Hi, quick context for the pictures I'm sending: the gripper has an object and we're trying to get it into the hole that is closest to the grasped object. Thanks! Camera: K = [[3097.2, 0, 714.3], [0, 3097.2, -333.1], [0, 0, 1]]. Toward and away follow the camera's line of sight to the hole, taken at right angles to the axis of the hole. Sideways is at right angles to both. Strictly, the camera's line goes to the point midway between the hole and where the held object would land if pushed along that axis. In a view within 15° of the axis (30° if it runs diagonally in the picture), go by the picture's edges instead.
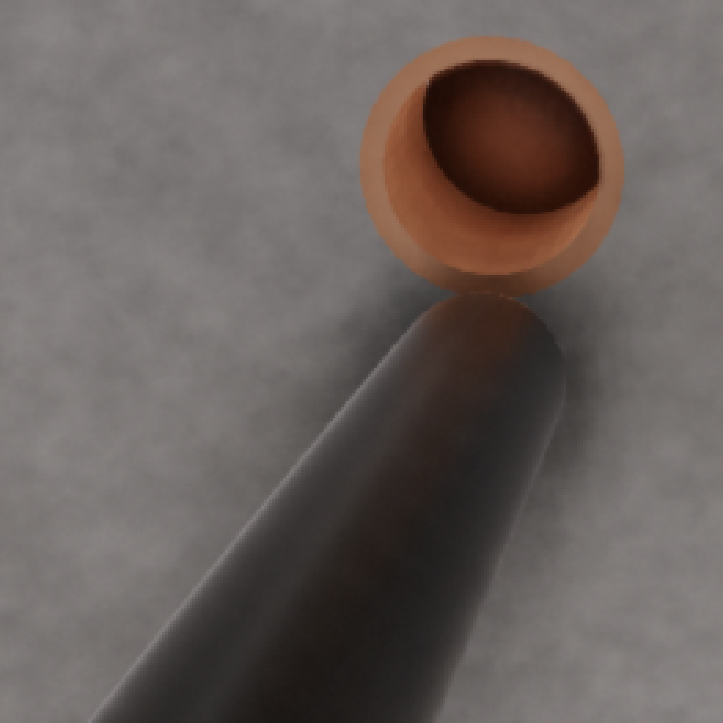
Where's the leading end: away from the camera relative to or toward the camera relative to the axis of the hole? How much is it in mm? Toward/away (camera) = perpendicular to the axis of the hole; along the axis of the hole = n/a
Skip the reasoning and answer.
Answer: Away, 10 mm
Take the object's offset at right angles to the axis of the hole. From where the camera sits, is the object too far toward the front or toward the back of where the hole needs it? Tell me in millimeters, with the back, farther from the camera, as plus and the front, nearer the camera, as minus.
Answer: +10 mm
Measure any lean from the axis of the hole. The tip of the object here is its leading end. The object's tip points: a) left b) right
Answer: b
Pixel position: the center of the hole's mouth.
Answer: (491, 167)
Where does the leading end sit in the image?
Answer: (485, 370)
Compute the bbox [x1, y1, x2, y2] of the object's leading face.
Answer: [401, 286, 569, 454]
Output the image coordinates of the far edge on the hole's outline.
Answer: (440, 261)
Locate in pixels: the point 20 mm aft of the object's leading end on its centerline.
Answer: (414, 490)
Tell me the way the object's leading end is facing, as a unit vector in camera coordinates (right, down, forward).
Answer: [0.09, -0.06, 0.99]
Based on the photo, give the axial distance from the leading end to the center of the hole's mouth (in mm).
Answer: 2 mm
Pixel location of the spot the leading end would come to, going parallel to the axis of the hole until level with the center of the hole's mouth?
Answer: (489, 362)
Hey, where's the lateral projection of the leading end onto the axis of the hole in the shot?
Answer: (487, 174)
